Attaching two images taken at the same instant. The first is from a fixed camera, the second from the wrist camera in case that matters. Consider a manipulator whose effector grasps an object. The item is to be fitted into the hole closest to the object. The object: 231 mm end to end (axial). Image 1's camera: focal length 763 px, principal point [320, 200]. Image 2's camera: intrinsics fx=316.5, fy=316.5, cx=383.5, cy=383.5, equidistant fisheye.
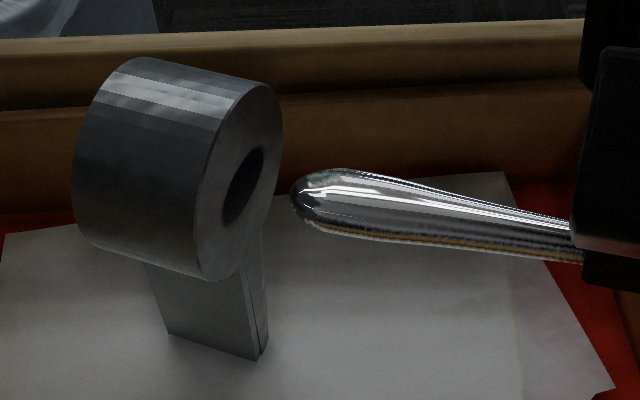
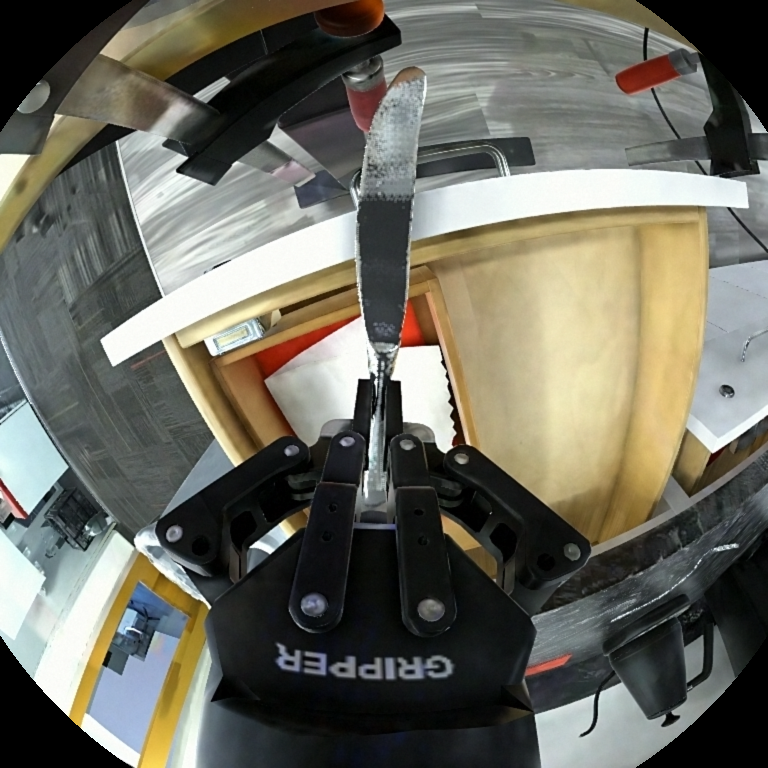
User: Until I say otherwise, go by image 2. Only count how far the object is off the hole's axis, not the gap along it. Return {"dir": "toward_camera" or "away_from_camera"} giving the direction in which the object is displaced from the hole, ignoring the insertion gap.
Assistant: {"dir": "away_from_camera"}
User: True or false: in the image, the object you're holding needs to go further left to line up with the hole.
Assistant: False
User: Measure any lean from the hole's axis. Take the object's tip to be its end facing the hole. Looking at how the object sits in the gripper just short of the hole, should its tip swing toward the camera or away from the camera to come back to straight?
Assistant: Its tip should swing 5° toward the camera.
